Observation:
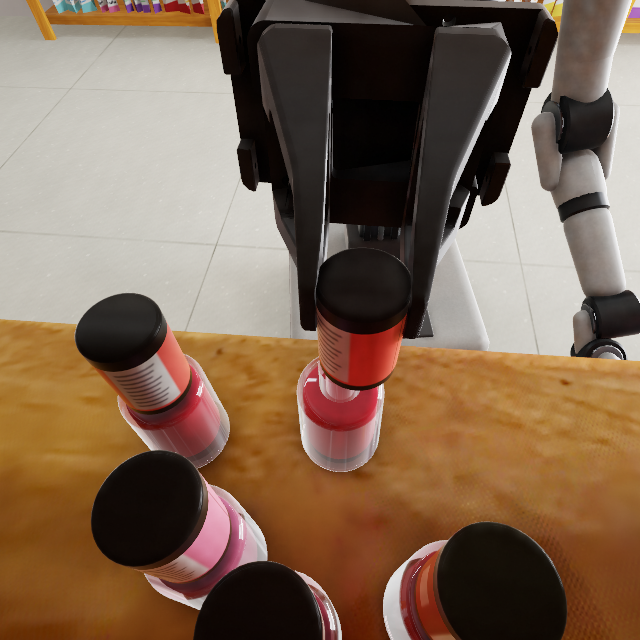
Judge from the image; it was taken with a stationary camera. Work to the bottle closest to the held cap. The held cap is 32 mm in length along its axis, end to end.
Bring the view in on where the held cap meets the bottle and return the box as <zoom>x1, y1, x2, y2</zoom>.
<zoom>290, 250, 450, 410</zoom>
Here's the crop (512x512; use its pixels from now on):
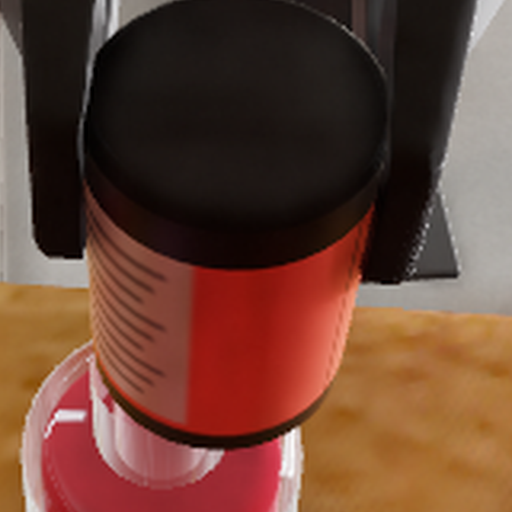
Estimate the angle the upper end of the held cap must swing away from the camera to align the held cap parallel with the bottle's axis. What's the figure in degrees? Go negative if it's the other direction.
-1
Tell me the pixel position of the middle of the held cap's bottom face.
[216, 339]
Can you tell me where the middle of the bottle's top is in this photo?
[162, 367]
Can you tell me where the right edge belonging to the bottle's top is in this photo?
[235, 370]
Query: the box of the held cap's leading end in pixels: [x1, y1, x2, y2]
[92, 239, 340, 450]
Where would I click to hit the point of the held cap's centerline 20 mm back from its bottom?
[227, 199]
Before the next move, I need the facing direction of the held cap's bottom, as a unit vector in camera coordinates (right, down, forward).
[0.02, 0.60, 0.80]
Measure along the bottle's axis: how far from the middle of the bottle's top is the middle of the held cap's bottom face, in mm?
5.1 mm
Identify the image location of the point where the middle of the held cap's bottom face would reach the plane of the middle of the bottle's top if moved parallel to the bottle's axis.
[214, 369]
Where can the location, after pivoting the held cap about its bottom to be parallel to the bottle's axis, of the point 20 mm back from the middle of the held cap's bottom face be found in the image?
[226, 201]
